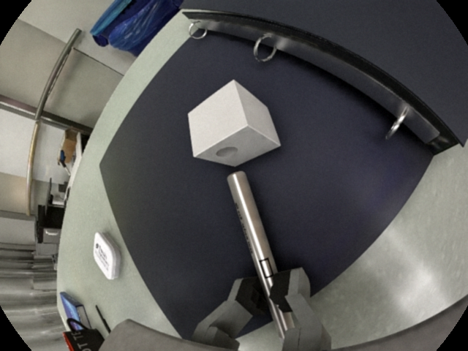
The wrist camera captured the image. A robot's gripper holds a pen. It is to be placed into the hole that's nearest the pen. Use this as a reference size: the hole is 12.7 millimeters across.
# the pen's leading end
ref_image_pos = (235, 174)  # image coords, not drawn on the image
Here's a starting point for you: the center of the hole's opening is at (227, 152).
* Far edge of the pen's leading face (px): (236, 177)
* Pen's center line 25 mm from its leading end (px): (249, 216)
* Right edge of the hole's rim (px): (237, 149)
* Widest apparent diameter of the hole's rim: 22 px
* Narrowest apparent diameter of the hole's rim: 9 px
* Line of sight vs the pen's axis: 73.8°
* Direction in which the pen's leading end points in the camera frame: [-0.30, -0.91, 0.28]
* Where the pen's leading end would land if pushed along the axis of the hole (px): (231, 154)
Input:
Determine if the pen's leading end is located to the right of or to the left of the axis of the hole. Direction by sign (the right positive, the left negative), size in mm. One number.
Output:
2.0
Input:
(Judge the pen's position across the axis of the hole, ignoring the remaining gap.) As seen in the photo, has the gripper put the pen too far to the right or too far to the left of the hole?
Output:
It has put it too far to the right.
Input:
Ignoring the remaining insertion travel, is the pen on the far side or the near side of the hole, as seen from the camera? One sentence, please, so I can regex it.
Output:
It is on the far side.
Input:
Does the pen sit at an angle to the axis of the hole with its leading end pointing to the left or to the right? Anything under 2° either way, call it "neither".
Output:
Left
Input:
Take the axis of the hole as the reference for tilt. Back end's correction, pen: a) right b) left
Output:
b
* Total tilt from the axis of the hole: 5.2°
